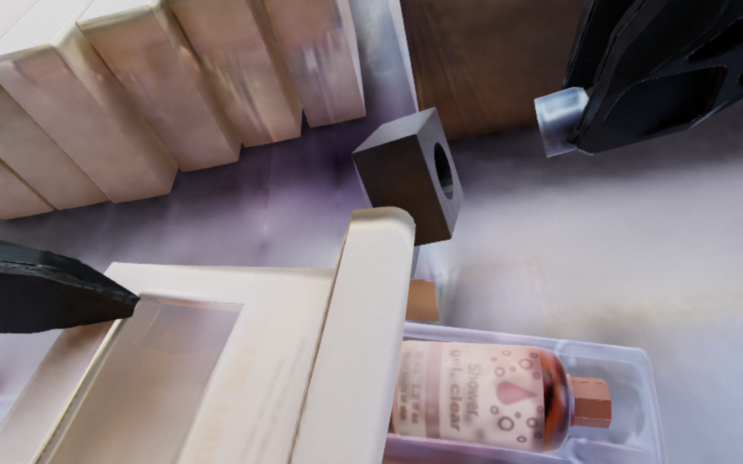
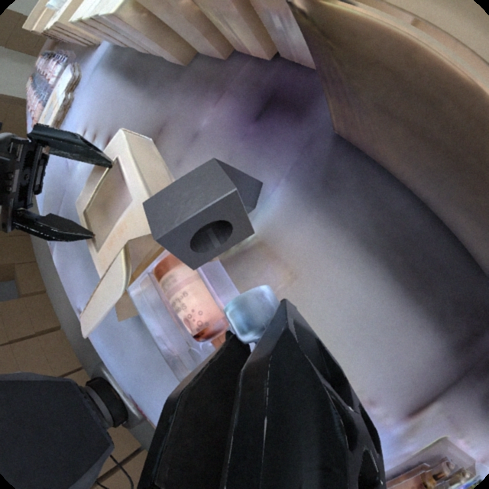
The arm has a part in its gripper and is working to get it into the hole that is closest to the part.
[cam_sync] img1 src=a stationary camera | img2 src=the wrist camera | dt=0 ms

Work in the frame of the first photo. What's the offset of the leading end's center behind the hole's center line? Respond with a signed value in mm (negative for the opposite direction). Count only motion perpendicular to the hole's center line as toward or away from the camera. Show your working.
The first photo: leading end at (540, 128), hole at (444, 171)
The second photo: leading end at (246, 299), hole at (211, 237)
Let g be the gap along the axis, d the offset away from the first photo's camera, and s the offset downward in the first photo
s ≈ -4.7 mm
In the first photo it looks 29.5 mm out along the axis: 0.97 g + 0.23 d = 29.5
In the second photo it looks 0.2 mm across the axis (right is positive): 0.98 d - 0.18 s = 0.2
Solving: g = 30.6 mm, d = -0.7 mm
=> -0.7

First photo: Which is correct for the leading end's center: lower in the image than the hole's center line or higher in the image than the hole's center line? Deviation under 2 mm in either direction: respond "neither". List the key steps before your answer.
Leading end at (540, 128), hole at (444, 171)
Gap along the axis ≈ 30.5 mm
Pushed straight in, it lands at (440, 157)
Its miss has a component of 14.7 px toward the top of the picture
Scale that way ≈ 3.15 px/mm
Offset = 14.7 / 3.15 = 4.7 mm
=> higher
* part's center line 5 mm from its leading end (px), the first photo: (559, 123)
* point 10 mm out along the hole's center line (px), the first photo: (474, 163)
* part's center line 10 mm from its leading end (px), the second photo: (261, 325)
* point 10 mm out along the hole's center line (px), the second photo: (222, 256)
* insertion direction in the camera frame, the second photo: [-0.47, -0.75, 0.46]
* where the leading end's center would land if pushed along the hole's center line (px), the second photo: (209, 231)
